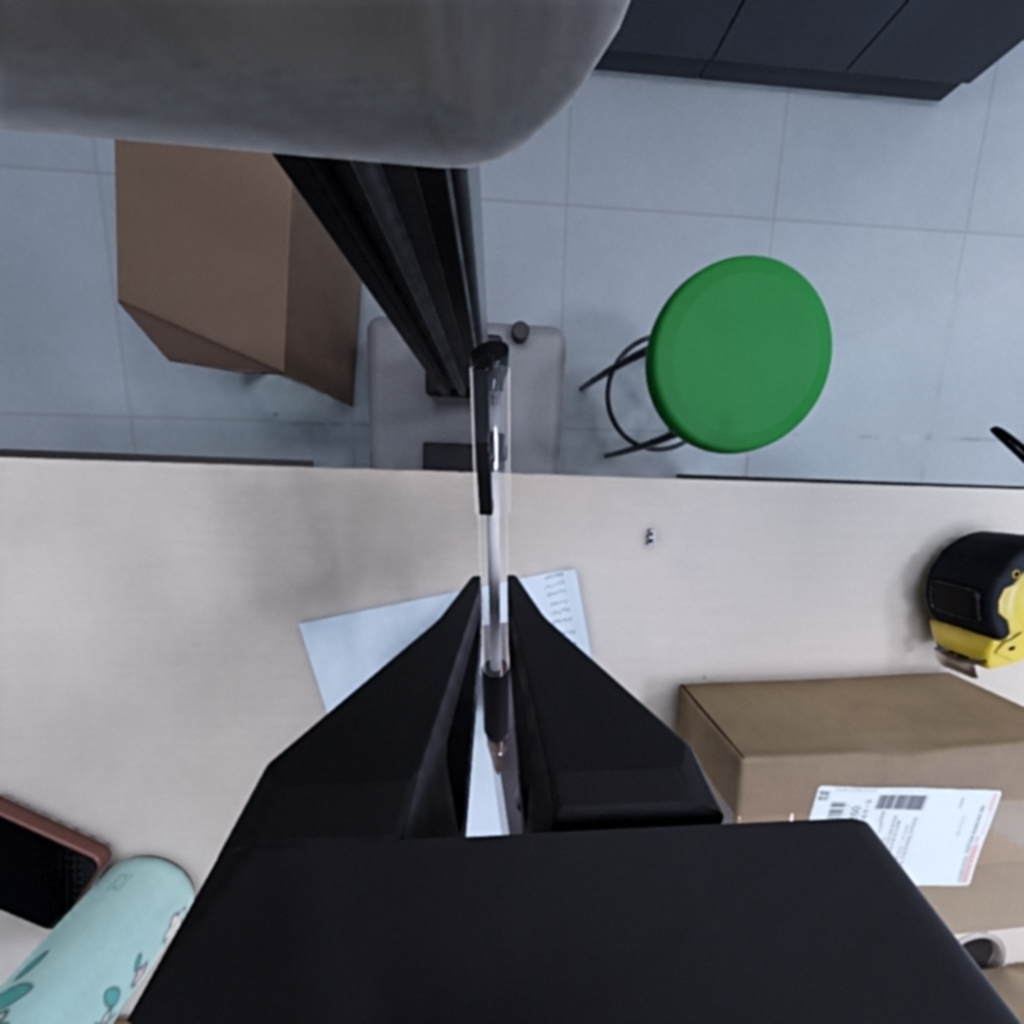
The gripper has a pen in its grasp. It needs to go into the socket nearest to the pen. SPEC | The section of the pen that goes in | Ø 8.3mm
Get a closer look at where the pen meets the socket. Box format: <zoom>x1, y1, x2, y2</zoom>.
<zoom>430, 700, 570, 840</zoom>
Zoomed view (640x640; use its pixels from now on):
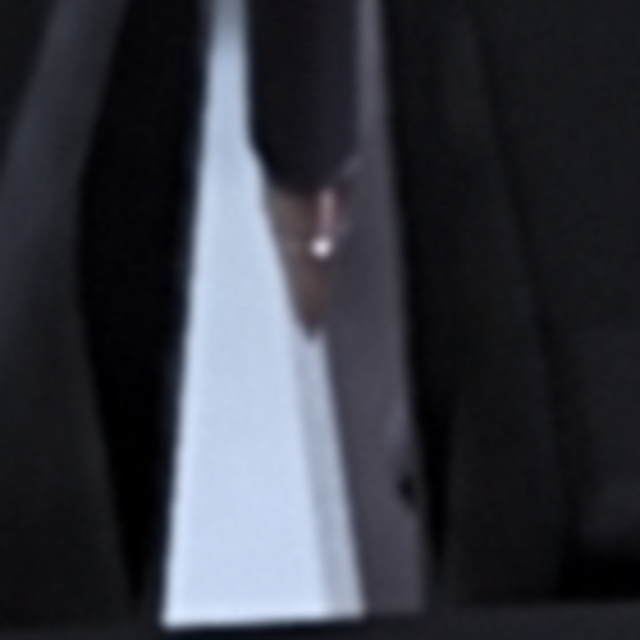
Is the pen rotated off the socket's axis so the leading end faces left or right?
right
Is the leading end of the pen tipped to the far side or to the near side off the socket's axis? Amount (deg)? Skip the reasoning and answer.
13° to the near side
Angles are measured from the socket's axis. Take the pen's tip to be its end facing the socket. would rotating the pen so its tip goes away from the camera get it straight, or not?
yes
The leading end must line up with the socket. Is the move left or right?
right
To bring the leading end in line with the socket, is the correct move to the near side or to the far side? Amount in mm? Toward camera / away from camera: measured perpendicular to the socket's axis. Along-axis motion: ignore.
6.1 mm to the near side
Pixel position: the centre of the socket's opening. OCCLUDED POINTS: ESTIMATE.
[451, 447]
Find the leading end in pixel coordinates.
[310, 339]
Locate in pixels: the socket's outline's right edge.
[516, 454]
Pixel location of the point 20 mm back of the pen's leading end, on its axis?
[306, 168]
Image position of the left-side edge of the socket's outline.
[387, 439]
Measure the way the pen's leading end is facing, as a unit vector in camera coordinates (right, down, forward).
[0.00, 0.96, 0.26]
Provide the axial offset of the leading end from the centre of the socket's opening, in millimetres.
1.4
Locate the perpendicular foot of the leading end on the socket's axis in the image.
[452, 440]
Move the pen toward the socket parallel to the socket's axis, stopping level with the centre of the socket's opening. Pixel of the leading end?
[309, 347]
